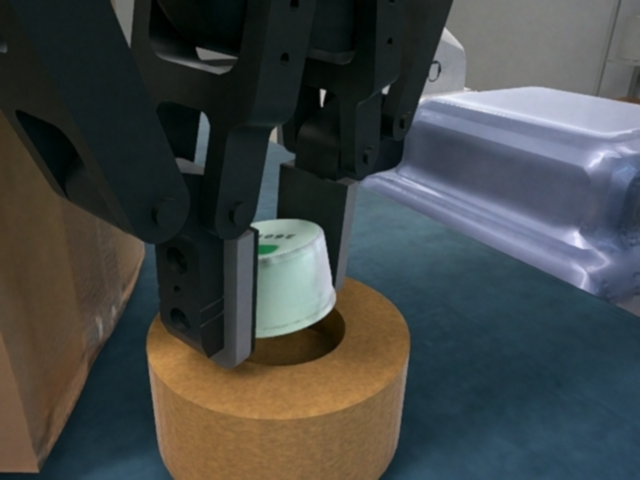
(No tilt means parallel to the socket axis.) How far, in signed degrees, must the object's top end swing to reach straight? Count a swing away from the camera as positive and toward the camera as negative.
-6.0°
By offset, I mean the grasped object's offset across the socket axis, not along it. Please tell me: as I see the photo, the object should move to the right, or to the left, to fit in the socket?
To the right
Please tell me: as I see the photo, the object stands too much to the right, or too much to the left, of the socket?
Too much to the left
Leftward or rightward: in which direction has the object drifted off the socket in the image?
Leftward
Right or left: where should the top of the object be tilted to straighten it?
right
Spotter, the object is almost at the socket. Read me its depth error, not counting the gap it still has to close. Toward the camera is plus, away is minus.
+1.6 mm
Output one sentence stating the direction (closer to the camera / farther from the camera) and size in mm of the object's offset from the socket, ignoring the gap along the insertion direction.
The object is 1.6 mm closer to the camera.
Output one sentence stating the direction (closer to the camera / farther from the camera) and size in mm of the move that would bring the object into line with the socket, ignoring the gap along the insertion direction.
Move it 1.6 mm farther from the camera.
